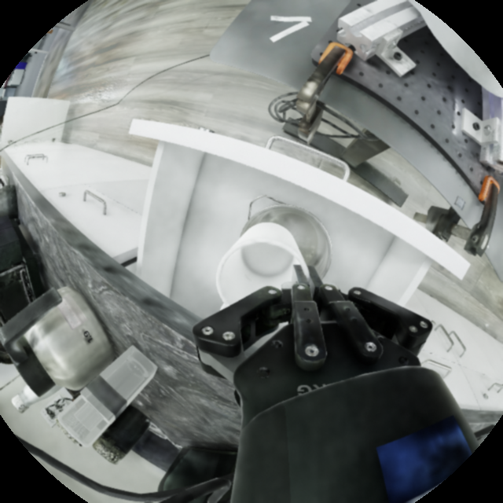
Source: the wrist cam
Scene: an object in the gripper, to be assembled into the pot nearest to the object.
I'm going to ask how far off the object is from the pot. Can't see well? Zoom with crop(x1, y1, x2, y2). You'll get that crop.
crop(180, 130, 380, 330)
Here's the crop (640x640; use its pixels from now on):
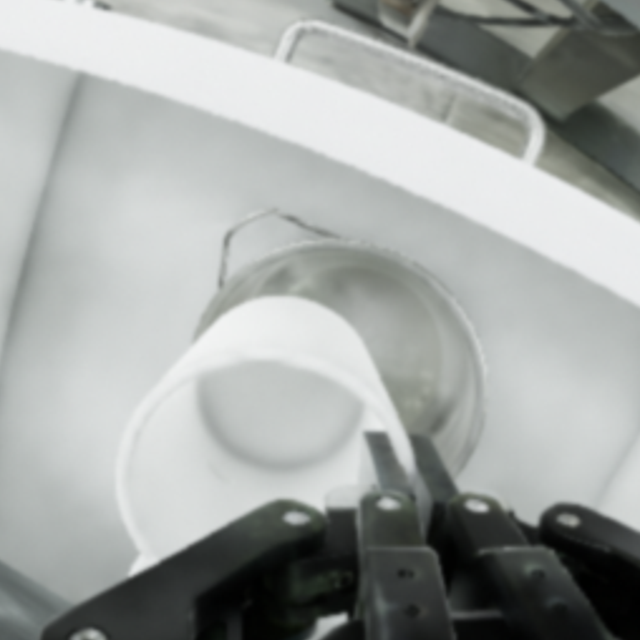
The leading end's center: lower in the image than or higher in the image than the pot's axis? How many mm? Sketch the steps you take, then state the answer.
Leading end at (281,386), pot at (332,393)
Gap along the axis ≈ 28.4 mm
Pushed straight in, it lands at (297,365)
Its miss has a component of 25.6 px up in the image
Scale that way ≈ 2.45 px/mm
Offset = 25.6 / 2.45 = 10.4 mm
Answer: Higher, 10.4 mm
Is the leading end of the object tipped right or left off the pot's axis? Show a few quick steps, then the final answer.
Leading end at (281,386)
50 mm back along its center line: (272,442)
If it were straight, that would be at (240,438)
The difference has a component of 31.4 px right
At about 3.48 px/mm, that's 31.4 / 3.48 = 9.0 mm
Its back end leans asin(9.0 / 50) = 10° that way, so its leading end points left
Answer: Left
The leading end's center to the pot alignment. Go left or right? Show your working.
Leading end at (281,386), pot at (332,393)
Gap along the axis ≈ 28.4 mm
Pushed straight in, it lands at (297,365)
Its miss has a component of 36.0 px left
Scale that way ≈ 2.53 px/mm
Offset = 36.0 / 2.53 = 14.2 mm
Answer: Right
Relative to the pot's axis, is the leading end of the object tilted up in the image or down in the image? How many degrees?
0°
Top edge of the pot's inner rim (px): (338,248)
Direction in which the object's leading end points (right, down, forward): [0.12, -0.32, 0.94]
